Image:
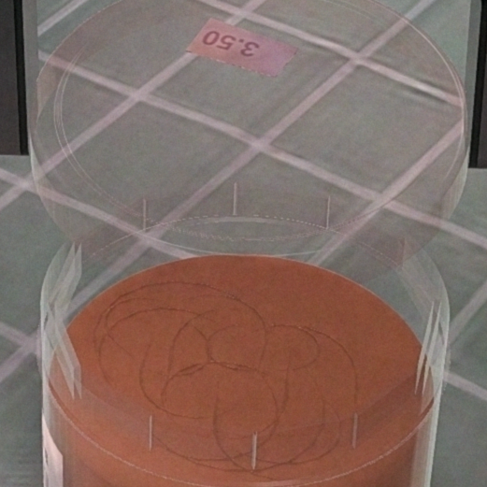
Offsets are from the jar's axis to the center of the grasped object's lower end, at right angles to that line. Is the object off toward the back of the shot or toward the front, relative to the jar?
Toward the back
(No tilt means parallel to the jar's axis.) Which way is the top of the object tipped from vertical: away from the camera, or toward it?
toward
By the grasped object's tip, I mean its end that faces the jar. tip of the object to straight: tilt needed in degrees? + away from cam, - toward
-5°
